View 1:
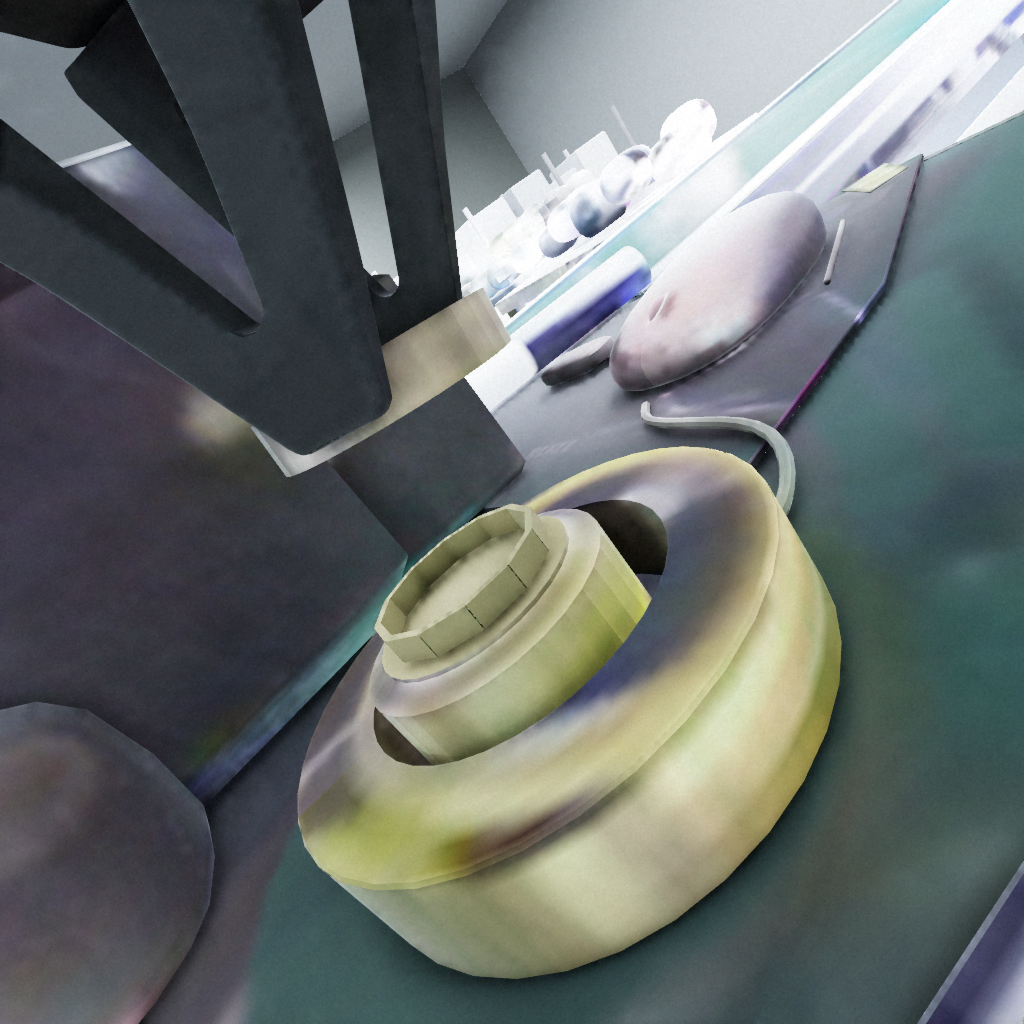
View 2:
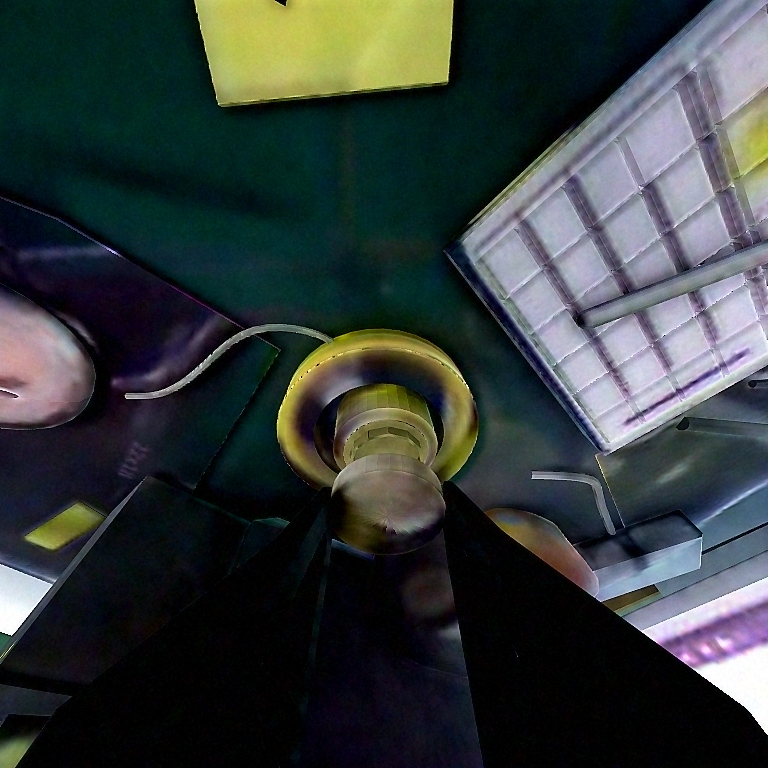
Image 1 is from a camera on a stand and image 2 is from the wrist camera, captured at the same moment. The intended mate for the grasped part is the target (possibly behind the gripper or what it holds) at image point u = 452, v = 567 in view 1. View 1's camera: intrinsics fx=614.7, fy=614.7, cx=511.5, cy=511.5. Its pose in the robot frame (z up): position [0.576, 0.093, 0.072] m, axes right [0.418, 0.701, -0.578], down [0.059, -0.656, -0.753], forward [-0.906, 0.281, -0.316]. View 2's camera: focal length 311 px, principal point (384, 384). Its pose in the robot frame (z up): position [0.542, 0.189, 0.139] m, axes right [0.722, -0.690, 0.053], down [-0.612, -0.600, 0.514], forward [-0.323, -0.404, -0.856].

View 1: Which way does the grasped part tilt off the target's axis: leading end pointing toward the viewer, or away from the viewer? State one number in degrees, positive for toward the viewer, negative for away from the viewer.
0

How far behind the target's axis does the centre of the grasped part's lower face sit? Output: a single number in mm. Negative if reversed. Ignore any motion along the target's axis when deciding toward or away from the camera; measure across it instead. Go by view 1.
-4

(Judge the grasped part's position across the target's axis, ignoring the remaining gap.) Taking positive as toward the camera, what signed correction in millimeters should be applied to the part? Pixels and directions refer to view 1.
-4 mm

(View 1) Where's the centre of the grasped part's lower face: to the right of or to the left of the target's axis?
Right

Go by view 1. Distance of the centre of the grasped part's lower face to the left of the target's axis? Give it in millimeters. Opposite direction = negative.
-10

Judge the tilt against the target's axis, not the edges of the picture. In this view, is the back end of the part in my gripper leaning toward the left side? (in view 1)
No

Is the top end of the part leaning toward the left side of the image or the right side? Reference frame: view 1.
Right side

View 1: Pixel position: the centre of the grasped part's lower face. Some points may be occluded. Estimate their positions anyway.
(399, 405)

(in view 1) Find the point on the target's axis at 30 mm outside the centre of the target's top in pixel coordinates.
(337, 430)

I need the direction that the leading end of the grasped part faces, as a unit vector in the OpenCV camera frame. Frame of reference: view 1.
[0.49, 0.81, 0.30]

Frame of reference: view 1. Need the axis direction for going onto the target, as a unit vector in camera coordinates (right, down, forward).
[0.58, 0.75, 0.32]

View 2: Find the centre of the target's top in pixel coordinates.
(386, 462)

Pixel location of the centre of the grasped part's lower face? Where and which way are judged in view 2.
(387, 497)

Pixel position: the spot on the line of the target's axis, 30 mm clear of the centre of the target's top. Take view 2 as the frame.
(391, 521)

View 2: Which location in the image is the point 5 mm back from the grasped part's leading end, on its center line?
(387, 508)

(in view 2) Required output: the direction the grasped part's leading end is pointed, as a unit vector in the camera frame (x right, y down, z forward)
[0.00, -0.44, 0.90]

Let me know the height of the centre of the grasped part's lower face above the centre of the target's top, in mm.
28

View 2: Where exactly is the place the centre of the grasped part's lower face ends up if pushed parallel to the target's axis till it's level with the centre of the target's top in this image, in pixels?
(383, 445)

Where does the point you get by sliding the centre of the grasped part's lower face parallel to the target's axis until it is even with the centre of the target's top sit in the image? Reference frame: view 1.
(503, 536)

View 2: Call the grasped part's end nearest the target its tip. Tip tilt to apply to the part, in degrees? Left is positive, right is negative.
+3°

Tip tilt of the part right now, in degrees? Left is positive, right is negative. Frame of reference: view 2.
-3°
